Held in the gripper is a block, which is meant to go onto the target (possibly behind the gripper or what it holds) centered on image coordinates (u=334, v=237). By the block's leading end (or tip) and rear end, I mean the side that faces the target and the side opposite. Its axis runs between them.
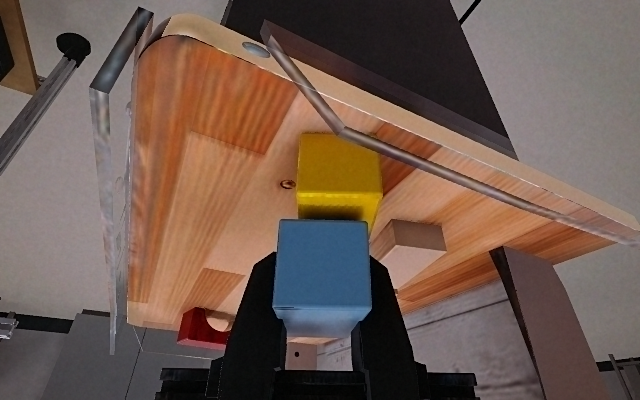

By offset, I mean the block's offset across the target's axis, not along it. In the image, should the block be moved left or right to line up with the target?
Right

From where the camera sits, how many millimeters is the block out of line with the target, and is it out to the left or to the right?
5.6 mm, to the left

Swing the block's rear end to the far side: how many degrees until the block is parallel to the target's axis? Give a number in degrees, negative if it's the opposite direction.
-4.1

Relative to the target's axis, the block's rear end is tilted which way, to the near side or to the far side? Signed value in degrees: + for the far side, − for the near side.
4.1

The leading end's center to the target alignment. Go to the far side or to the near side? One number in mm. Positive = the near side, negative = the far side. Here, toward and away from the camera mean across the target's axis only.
5.1

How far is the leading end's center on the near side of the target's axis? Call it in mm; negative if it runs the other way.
-5.1
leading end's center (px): [320, 251]
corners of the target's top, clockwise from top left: [295, 193], [385, 195], [361, 267], [300, 266]
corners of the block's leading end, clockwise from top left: [279, 217], [368, 219], [348, 275], [288, 273]
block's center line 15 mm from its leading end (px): [320, 289]
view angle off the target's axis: 62.5°
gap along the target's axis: 3.8 mm
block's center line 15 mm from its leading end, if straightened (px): [320, 288]
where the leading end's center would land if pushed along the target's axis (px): [321, 243]
